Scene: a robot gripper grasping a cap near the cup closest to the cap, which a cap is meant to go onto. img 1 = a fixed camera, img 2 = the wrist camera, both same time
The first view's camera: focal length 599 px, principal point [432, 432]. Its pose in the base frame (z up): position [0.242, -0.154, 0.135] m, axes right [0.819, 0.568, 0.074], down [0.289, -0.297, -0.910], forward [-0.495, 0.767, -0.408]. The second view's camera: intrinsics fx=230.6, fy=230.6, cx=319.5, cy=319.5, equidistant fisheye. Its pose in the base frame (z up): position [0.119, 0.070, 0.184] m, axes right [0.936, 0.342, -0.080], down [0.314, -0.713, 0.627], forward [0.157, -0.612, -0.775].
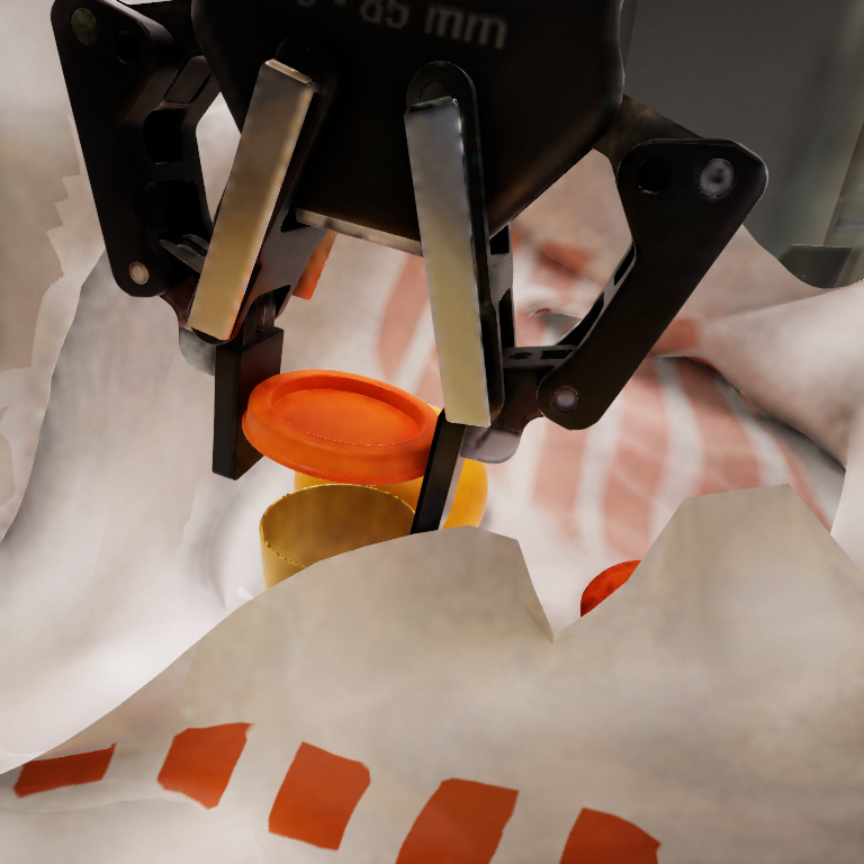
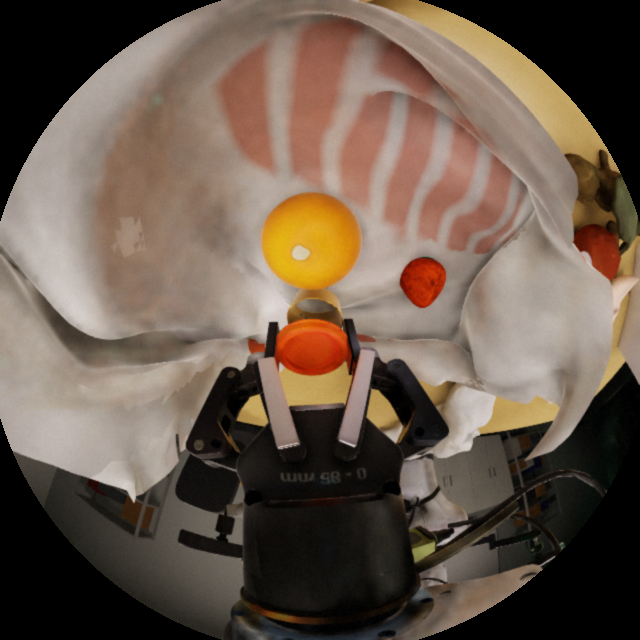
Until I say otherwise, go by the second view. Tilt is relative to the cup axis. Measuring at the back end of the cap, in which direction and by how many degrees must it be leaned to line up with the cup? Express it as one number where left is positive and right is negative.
+6.6°
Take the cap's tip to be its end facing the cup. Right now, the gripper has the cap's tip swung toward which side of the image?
Left
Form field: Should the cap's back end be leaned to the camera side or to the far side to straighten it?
The back end should be leaned 1.8° to the far side.
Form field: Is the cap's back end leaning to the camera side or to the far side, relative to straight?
The back end leans 1.8° to the camera side.
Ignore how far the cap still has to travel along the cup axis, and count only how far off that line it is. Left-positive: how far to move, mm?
0.8 mm
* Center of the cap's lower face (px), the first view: [345, 433]
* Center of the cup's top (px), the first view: [342, 522]
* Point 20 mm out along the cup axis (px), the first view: [343, 459]
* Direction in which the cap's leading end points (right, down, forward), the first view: [-0.19, 0.89, 0.41]
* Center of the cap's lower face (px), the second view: [312, 346]
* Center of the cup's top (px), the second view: [314, 321]
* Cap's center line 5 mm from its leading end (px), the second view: [312, 351]
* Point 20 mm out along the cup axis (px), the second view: [312, 338]
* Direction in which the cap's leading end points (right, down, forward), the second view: [-0.04, -0.62, 0.79]
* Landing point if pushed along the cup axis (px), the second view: [315, 321]
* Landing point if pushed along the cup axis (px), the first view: [343, 523]
